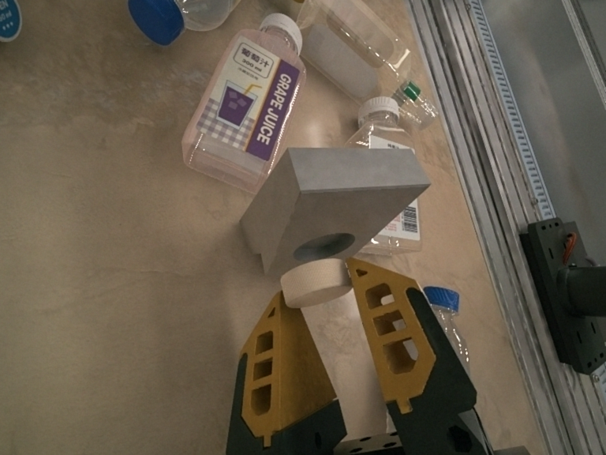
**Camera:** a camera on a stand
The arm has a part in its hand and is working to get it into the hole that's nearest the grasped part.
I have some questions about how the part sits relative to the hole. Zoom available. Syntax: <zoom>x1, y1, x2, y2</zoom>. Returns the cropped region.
<zoom>190, 150, 390, 350</zoom>
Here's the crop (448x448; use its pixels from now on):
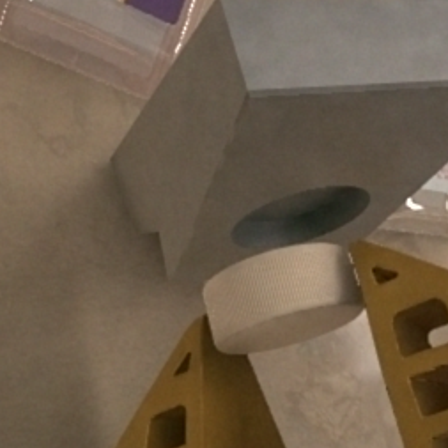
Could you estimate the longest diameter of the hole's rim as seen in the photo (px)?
146
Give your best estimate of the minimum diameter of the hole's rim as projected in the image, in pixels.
49
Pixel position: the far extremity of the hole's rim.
[304, 241]
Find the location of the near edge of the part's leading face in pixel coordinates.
[266, 251]
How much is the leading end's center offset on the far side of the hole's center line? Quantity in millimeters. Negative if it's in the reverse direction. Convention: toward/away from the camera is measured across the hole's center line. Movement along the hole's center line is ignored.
-1.9
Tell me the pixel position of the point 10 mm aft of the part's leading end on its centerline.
[287, 315]
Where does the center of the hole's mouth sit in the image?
[300, 220]
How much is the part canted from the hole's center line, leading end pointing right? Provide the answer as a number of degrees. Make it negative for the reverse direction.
0
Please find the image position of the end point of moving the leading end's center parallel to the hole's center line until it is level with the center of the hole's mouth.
[263, 228]
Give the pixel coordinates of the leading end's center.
[276, 275]
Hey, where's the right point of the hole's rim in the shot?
[370, 199]
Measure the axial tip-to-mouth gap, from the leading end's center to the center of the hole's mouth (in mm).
12.3
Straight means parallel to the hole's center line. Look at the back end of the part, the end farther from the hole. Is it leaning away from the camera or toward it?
Toward it
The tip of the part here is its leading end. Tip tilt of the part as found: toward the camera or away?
As found, the tip is tilted 2° away from the camera.
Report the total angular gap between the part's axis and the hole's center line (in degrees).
2
